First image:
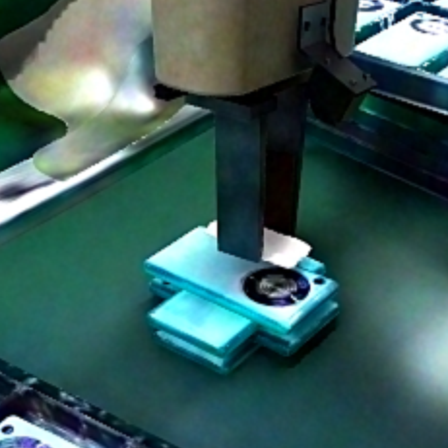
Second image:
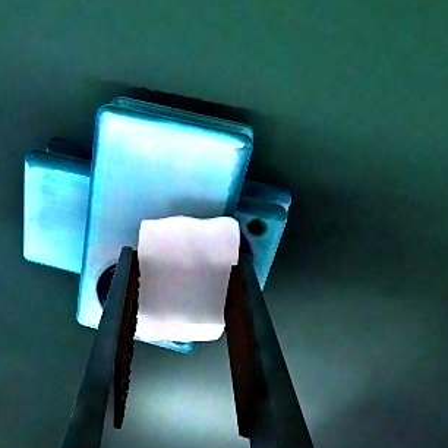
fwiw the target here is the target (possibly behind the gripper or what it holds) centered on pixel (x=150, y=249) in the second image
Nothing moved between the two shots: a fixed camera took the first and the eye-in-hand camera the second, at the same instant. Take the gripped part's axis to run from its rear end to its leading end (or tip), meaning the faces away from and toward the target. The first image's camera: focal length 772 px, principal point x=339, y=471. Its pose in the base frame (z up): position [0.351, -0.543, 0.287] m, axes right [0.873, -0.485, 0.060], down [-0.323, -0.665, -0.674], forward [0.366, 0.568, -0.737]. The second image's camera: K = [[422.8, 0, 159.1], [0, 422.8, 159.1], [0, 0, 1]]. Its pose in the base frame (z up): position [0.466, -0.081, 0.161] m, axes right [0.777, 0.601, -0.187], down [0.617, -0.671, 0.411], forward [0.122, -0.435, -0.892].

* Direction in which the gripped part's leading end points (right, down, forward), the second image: [0.04, -0.49, 0.87]
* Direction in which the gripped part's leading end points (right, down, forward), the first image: [-0.19, 0.73, 0.65]

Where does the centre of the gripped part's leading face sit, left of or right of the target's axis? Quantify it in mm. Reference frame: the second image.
15.7 mm right
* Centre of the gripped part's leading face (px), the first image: x=257, y=243
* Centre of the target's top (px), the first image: x=240, y=270
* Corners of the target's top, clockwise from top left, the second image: x=97, y=110, x=251, y=144, x=191, y=357, x=76, y=325
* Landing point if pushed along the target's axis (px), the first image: x=258, y=259

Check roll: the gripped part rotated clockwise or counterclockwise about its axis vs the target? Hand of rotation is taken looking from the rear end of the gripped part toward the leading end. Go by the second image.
Counterclockwise

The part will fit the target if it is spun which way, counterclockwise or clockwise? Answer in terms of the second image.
clockwise

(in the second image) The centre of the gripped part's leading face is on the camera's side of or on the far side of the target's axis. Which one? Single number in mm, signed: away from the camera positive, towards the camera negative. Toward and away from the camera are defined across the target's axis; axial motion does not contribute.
+0.5
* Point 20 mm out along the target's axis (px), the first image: x=239, y=240
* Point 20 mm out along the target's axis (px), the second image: x=138, y=283
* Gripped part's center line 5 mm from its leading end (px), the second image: x=185, y=290

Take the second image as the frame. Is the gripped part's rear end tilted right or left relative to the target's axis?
Right

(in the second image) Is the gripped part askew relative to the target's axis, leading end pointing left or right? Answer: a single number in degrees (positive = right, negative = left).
-9
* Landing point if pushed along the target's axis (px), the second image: x=188, y=261
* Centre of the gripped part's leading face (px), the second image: x=185, y=280

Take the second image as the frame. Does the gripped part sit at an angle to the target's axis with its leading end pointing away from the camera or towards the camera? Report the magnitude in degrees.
3° towards

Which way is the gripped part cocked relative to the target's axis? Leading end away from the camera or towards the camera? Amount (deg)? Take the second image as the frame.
3° towards
